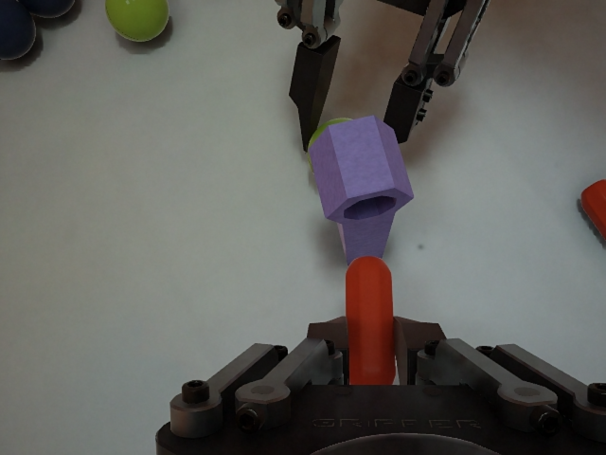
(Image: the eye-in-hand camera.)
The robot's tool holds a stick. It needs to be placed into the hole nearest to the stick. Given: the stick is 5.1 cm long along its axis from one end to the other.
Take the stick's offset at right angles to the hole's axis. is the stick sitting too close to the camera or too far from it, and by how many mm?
too far from the camera, 12.8 mm

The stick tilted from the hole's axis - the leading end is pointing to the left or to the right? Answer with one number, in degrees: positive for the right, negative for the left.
12

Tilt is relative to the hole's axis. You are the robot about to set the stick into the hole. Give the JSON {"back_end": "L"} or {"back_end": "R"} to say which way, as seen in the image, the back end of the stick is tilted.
{"back_end": "L"}

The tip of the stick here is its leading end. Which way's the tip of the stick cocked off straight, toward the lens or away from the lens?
Away
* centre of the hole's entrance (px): [369, 208]
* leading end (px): [367, 261]
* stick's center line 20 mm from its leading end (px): [369, 310]
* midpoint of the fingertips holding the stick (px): [369, 323]
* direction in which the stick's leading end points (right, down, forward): [0.02, -0.90, 0.44]
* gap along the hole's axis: 16.7 mm
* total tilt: 15 degrees
